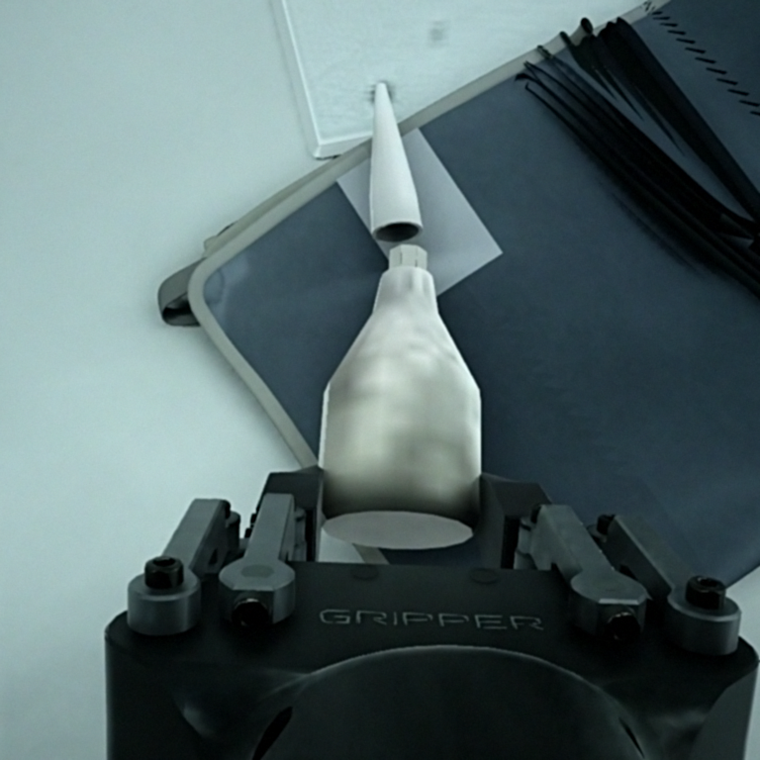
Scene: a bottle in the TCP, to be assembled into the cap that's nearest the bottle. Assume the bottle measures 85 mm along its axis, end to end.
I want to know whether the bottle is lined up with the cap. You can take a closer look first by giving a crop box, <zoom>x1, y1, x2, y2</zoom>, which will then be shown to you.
<zoom>300, 200, 480, 380</zoom>
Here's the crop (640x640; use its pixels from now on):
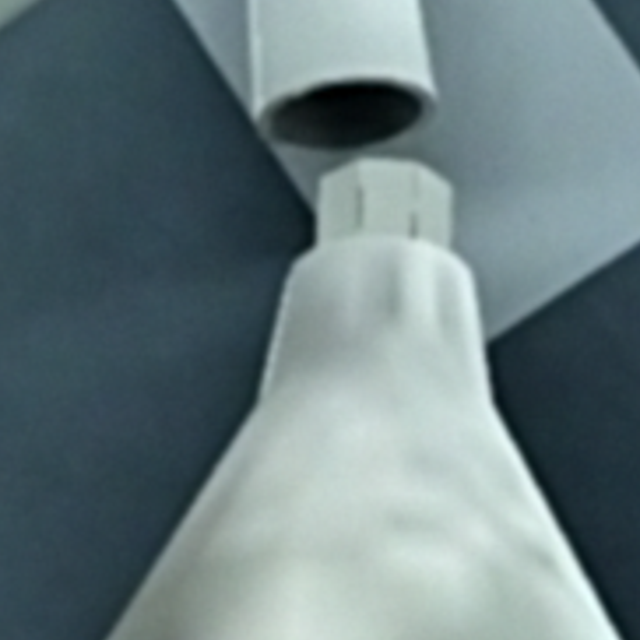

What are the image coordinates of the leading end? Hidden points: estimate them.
(384, 196)

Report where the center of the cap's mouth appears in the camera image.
(345, 116)

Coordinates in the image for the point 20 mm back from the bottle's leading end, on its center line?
(376, 401)

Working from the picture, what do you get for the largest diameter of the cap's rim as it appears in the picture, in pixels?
156 px

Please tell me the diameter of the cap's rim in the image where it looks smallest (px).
64 px

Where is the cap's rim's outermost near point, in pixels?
(341, 83)

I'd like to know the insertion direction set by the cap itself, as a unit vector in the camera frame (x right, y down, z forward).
[-0.10, -0.96, 0.25]

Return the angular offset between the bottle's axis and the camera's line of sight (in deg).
56.9°

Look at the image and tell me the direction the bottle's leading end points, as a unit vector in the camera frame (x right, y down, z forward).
[0.05, -0.91, 0.41]

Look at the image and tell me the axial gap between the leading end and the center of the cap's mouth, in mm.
7 mm

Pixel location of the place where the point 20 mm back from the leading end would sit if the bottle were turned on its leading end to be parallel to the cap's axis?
(410, 418)

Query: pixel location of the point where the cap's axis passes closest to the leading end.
(355, 196)

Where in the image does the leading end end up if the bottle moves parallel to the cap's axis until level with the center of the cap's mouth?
(375, 116)

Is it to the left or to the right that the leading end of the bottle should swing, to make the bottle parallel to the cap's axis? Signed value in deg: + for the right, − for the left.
-7.6

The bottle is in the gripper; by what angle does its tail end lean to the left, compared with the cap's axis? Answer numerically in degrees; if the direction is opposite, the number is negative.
7.6

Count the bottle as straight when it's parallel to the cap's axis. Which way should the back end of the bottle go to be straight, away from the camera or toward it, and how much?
Away from the camera, 10.8 degrees.

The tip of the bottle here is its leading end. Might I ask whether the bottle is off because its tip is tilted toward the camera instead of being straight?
No

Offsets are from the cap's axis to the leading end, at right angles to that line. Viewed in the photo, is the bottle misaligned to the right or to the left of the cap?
Right

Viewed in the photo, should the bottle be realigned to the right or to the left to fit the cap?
Left

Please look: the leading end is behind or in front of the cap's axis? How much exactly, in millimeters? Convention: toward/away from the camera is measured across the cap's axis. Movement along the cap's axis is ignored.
behind, 1 mm
